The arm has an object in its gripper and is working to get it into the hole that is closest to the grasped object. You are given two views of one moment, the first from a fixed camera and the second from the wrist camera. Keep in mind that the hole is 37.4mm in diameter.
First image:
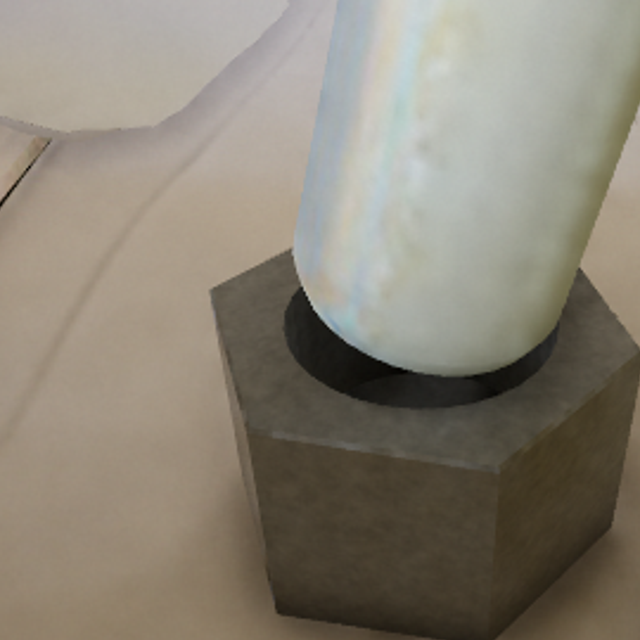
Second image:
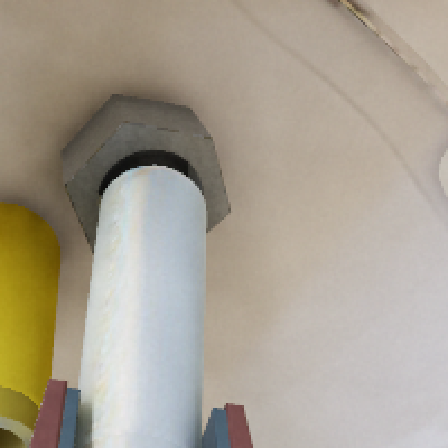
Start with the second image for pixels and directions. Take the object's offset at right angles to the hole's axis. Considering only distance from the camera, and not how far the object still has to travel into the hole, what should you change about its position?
Move it closer to the camera
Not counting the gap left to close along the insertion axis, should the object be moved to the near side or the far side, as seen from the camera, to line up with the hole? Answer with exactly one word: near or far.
near
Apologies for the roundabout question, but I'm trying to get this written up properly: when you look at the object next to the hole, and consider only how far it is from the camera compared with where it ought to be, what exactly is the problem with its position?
It's too far from the camera
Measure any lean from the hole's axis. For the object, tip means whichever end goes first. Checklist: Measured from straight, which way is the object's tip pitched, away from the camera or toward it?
The tip is pitched 4° toward the camera.
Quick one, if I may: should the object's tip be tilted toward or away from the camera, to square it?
Away
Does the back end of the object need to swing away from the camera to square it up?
No
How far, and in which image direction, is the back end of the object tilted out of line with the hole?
13° to the left
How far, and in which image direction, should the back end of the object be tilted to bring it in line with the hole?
13° to the right
